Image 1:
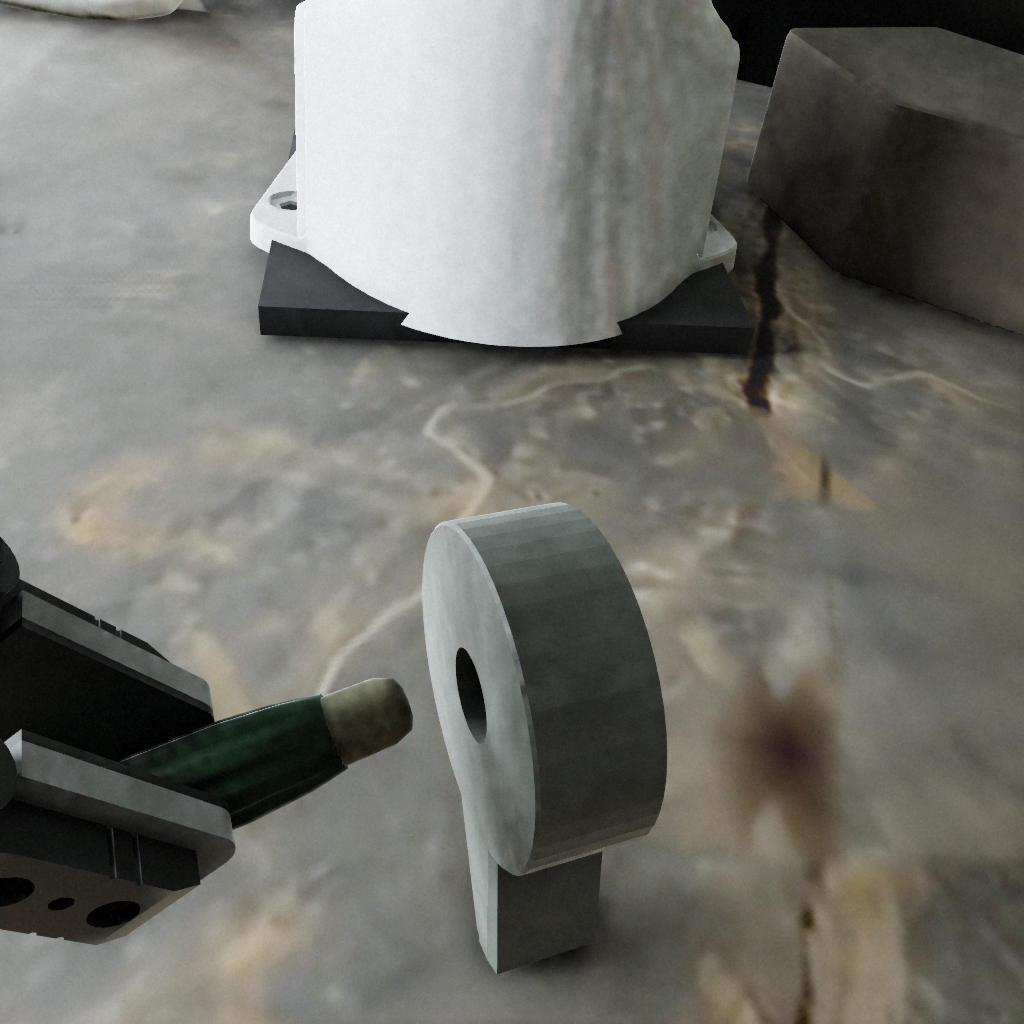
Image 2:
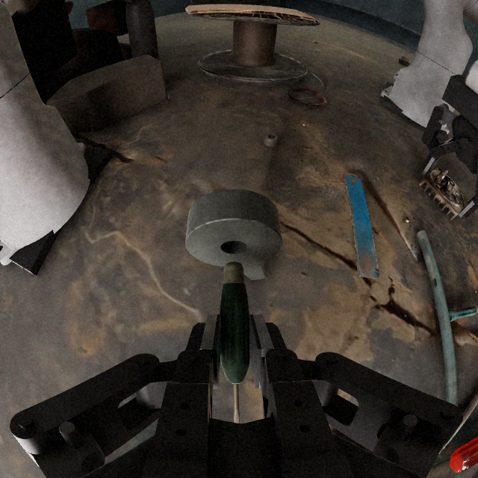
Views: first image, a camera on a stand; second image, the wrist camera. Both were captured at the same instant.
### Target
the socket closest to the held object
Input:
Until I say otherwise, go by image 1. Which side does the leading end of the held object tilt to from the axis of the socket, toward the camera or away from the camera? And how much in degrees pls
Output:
Toward, 12°
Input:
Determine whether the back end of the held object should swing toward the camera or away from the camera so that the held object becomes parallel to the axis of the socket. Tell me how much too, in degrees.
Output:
Toward, 12°
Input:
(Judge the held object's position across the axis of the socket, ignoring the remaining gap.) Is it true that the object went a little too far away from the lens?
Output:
No
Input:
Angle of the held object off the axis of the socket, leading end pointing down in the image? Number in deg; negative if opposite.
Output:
-9
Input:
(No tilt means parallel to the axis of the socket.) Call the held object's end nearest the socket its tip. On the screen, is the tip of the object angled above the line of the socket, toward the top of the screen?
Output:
Yes
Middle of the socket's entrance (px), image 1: (470, 695)
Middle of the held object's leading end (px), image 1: (408, 701)
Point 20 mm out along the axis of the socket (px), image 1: (349, 723)
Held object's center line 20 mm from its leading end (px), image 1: (288, 749)
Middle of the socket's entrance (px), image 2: (233, 247)
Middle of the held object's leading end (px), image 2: (233, 262)
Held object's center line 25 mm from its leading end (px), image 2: (234, 306)
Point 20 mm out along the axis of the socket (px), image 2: (234, 279)
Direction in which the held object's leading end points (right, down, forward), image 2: [-0.02, -0.96, 0.28]
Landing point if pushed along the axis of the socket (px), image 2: (233, 246)
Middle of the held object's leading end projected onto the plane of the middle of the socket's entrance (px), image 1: (470, 687)
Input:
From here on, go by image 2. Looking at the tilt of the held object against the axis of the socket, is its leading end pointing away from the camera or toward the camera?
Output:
Toward
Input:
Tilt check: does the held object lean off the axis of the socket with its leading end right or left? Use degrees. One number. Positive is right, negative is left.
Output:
0
